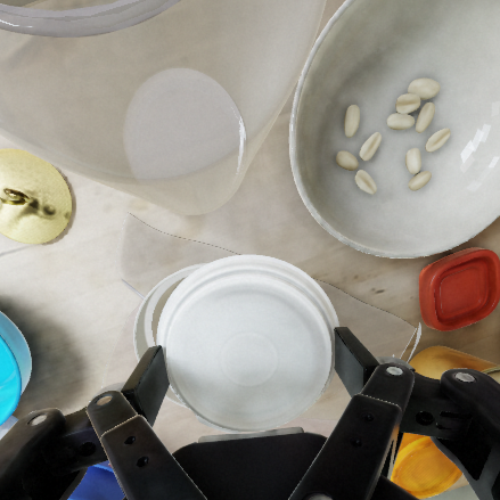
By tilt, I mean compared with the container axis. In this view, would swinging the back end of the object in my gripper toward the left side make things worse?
Yes
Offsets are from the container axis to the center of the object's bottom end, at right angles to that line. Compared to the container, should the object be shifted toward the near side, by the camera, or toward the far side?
Toward the far side, 2.2 mm.
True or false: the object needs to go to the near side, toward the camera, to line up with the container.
False
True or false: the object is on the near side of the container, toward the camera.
True
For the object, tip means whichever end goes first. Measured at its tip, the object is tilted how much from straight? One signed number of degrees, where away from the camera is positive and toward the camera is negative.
+6°
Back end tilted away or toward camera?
toward
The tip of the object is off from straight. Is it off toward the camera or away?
away
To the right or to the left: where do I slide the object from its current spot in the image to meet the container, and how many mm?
To the left, 18.4 mm
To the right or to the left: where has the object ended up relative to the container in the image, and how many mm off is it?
To the right, 18.4 mm
